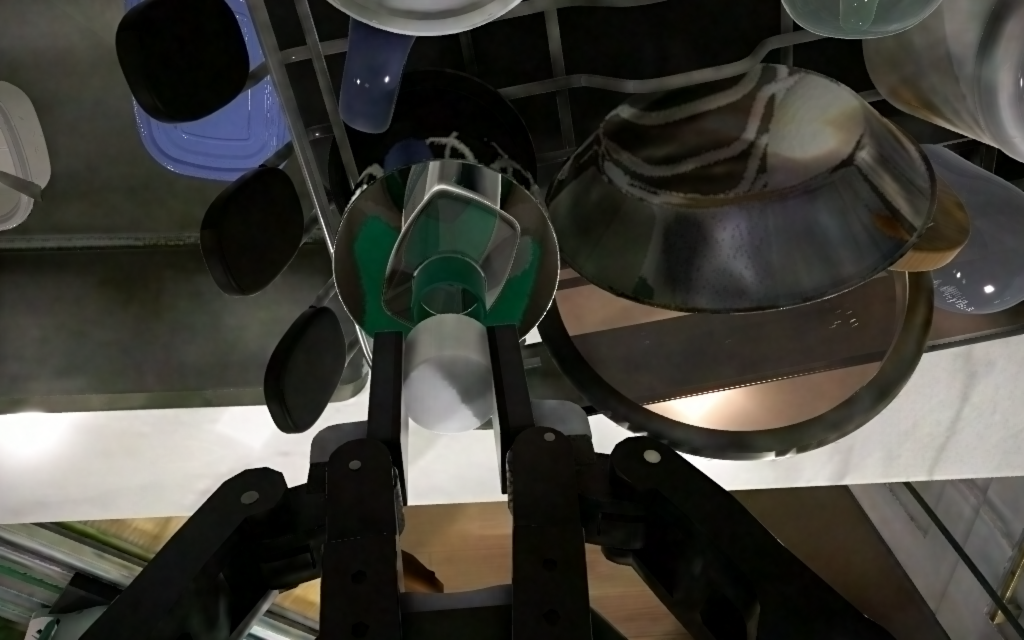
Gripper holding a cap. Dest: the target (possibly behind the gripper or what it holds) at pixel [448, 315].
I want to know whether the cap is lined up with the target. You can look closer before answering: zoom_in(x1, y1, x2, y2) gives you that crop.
zoom_in(330, 250, 540, 460)
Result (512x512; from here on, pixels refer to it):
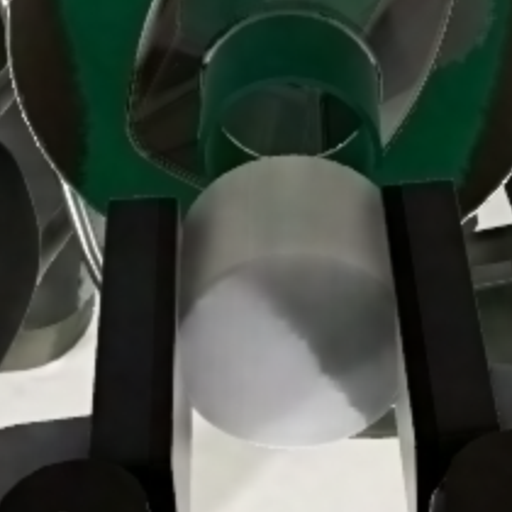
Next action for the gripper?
Shift the cap 3.3 mm towards the camera. Then push it straight on.
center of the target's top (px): (289, 159)
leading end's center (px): (292, 252)
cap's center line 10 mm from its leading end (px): (293, 307)
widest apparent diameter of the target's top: 187 px
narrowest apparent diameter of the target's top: 161 px
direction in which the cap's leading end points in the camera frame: [-0.08, -0.51, 0.86]
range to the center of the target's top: 19.8 cm
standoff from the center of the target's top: 13.7 mm
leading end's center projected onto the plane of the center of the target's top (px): (292, 185)
